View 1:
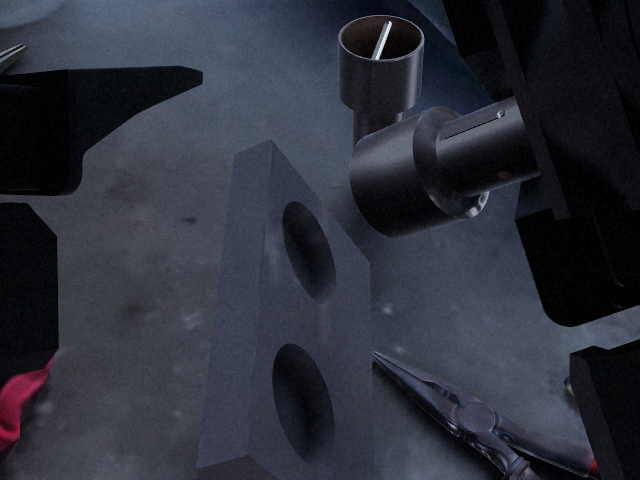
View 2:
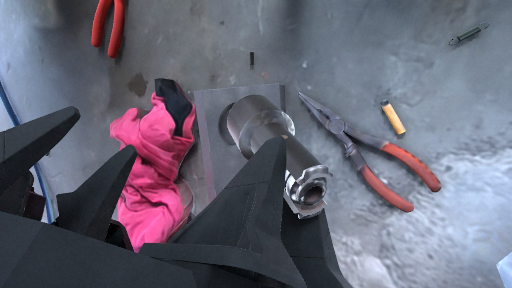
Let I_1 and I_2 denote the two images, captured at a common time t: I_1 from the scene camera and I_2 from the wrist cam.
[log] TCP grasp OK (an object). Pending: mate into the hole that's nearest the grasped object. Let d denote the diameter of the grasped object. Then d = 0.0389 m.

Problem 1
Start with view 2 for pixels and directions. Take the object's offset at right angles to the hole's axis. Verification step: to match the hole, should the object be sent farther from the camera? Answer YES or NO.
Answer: YES
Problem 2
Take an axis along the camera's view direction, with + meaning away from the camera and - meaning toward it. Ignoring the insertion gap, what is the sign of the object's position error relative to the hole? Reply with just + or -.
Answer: -
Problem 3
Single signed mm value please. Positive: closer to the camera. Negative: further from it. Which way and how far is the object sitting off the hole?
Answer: 11.7
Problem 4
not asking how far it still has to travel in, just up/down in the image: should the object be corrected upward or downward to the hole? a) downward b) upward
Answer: a
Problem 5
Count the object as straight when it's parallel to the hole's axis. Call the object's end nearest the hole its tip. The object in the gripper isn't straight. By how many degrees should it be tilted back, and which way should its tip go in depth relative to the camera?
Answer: 11°, tip toward the camera
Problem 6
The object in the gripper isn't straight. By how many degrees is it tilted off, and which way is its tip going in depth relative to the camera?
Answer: 11°, tip away from the camera
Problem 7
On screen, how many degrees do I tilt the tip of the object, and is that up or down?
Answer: 21°, down
